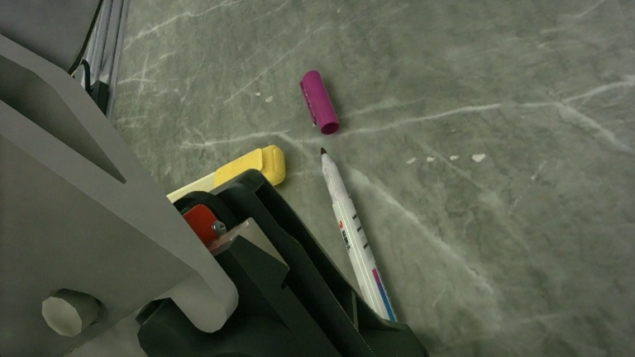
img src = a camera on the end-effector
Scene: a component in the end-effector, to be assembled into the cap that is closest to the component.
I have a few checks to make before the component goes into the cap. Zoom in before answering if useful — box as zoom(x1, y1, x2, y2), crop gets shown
zoom(260, 120, 360, 220)
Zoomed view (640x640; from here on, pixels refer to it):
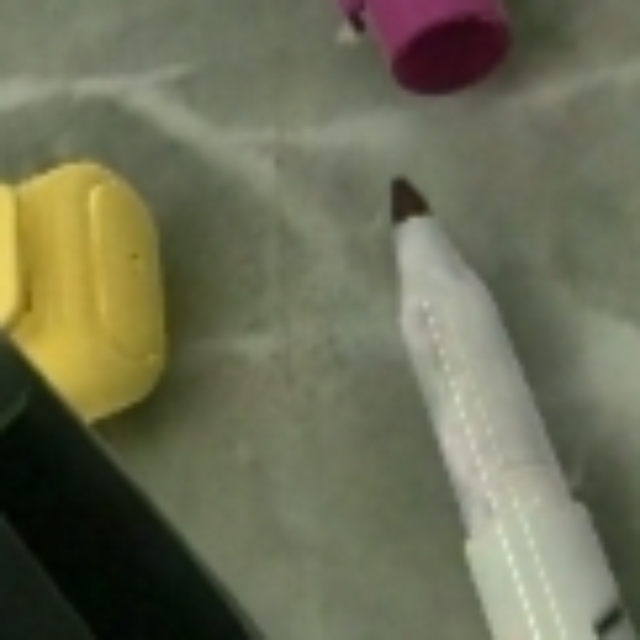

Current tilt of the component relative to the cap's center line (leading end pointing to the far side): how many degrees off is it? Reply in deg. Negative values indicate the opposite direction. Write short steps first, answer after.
If it were straight, the component would be seen about 55° from end-on
It's seen about 56° from end-on
Its rear end leans 56 - 55 = 1° to the far side, so its leading end points to the near side
Final answer: -1

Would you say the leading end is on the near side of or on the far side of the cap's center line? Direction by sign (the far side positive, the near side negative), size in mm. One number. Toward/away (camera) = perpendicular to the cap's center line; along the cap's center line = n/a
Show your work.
Leading end at (397, 178), cap at (452, 55)
Gap along the axis ≈ 8.1 mm
Pushed straight in, it lands at (372, 106)
Its miss has a component of 19.1 px to the far side
Scale that way ≈ 7.11 px/mm
Offset = 19.1 / 7.11 = 2.7 mm
Final answer: 2.7

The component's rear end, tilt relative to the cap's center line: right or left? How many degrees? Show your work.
Leading end at (397, 178)
30 mm back along its center line: (505, 476)
If it were straight, that would be at (502, 473)
The difference has a component of 1.7 px right
At about 12.76 px/mm, that's 1.7 / 12.76 = 0.1 mm
Its rear end leans asin(0.1 / 30) = 0° that way
Final answer: 0°

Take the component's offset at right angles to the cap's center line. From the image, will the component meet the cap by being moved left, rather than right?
No

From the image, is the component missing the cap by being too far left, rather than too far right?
Yes
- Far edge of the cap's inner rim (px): (462, 86)
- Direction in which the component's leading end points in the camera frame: [-0.28, -0.82, 0.50]
